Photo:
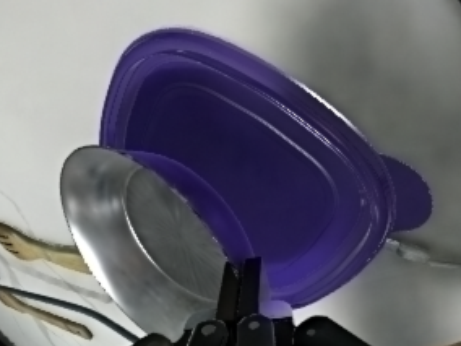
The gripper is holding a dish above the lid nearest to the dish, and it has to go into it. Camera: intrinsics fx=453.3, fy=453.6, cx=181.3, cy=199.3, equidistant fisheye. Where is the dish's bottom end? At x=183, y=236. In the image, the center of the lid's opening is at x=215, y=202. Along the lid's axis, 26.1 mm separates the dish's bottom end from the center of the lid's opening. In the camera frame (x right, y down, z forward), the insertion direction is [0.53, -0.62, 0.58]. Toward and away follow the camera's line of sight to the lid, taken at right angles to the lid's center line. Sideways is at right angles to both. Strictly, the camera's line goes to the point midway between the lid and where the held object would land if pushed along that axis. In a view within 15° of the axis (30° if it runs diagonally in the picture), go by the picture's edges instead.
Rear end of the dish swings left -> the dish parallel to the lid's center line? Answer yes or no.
No

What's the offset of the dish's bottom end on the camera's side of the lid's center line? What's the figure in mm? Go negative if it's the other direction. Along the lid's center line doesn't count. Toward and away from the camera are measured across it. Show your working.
Leading end at x=183, y=236, lid at x=215, y=202
Gap along the axis ≈ 26.1 mm
Pushed straight in, it lands at x=208, y=205
Its miss has a component of 6.7 px away from the camera
Scale that way ≈ 1.1 px/mm
Offset = 6.7 / 1.1 = 6.1 mm
Answer: -6.1

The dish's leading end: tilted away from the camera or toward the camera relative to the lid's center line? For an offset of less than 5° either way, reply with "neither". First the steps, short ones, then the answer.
Leading end at x=183, y=236
30 mm back along its center line: x=142, y=269
If it were straight, that would be at x=151, y=277
The difference has a component of 0.0 px toward the camera
At about 0.88 px/mm, that's 0.0 / 0.88 = 0.0 mm
Its rear end leans asin(0.0 / 30) = 0° that way
Answer: neither

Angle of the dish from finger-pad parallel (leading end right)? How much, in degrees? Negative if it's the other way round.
33

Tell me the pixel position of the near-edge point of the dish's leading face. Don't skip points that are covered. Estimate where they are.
x=219, y=190

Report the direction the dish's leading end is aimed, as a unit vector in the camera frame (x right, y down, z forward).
[0.67, -0.49, 0.56]

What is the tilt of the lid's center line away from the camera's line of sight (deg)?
52°

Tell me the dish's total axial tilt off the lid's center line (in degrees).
11°
